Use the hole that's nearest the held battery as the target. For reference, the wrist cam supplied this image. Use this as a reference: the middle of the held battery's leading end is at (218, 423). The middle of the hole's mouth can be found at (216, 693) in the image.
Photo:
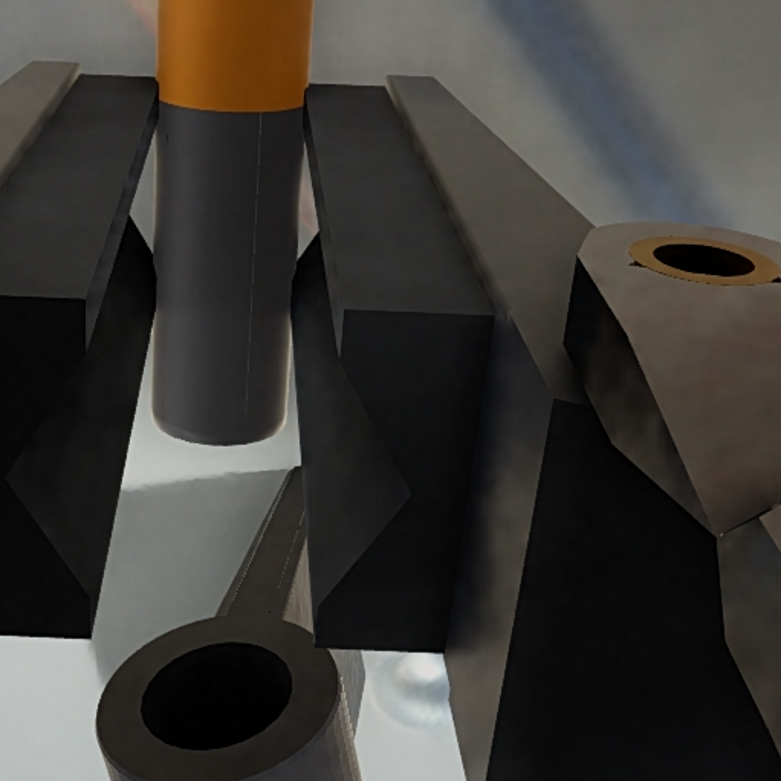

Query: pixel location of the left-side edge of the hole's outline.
(140, 712)
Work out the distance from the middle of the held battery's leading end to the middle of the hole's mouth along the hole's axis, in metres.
0.0278 m
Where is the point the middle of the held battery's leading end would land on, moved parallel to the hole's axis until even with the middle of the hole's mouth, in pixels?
(266, 633)
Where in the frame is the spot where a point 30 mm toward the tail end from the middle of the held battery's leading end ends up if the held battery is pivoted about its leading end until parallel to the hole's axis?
(153, 142)
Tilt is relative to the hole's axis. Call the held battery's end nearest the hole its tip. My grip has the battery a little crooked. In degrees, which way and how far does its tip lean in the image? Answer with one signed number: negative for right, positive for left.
14°
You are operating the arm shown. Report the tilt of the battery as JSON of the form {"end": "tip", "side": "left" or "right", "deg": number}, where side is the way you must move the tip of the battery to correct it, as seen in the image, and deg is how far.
{"end": "tip", "side": "right", "deg": 14}
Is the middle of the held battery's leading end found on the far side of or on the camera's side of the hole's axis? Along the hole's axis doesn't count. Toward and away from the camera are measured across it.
Far side
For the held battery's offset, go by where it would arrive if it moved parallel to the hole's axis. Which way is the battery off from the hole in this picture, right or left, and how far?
Right, 7.0 mm
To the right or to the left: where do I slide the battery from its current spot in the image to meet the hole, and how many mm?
To the left, 7.0 mm
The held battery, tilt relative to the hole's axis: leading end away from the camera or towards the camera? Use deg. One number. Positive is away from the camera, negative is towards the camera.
-1
